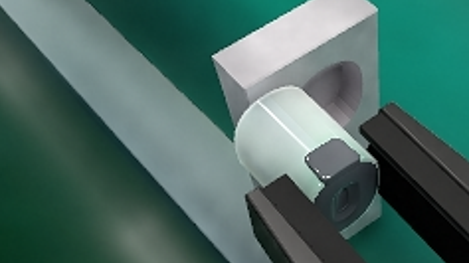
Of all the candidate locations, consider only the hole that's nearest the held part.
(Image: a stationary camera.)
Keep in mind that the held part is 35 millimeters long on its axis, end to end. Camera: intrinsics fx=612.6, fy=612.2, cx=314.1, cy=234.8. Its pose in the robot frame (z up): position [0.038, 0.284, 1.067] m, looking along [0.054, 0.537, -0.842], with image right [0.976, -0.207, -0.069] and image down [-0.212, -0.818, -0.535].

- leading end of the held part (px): (273, 129)
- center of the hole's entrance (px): (328, 104)
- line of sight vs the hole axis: 54 deg
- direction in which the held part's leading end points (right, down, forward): [-0.60, -0.65, 0.47]
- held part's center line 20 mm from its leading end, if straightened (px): (311, 169)
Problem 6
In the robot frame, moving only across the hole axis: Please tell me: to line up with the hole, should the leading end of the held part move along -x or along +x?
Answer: +x
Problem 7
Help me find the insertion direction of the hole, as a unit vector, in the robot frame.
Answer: [-0.41, 0.91, 0.00]
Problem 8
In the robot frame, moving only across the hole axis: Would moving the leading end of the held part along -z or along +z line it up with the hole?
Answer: -z
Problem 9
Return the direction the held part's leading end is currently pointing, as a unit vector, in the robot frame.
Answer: [-0.42, 0.91, 0.00]
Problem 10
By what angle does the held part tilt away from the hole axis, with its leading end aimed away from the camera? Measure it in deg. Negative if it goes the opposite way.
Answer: 0
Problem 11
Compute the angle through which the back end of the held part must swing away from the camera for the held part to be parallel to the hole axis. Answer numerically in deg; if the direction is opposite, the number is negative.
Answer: 0
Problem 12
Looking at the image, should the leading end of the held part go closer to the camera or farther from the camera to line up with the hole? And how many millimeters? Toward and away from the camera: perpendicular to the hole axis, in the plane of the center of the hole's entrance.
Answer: 12 mm farther
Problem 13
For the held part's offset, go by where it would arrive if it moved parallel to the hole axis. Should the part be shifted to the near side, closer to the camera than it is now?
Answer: No
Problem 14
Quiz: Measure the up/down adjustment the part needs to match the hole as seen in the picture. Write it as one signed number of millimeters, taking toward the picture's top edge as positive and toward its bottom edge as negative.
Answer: +17 mm
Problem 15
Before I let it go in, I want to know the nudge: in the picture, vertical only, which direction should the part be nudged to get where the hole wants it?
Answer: Up
